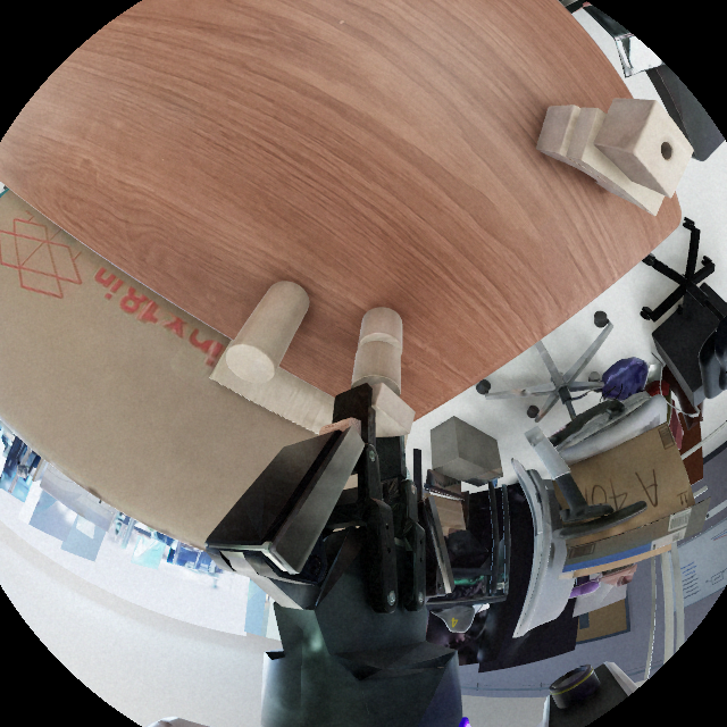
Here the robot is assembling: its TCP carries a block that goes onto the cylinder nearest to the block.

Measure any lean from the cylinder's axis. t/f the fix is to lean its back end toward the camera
true
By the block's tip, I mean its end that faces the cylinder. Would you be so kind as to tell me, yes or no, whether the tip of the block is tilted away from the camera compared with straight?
No
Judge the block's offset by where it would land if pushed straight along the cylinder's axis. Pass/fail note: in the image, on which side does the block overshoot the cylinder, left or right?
Right
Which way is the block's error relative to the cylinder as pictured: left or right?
Right
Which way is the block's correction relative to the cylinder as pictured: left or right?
Left
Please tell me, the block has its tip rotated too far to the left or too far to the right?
Too far to the right.
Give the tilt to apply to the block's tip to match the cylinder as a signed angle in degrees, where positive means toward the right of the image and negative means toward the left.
-12°
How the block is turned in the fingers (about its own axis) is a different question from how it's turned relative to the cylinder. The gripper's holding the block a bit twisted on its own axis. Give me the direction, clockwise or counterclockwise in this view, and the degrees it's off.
Counterclockwise, 10°
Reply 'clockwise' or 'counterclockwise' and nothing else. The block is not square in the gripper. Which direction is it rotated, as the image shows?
counterclockwise
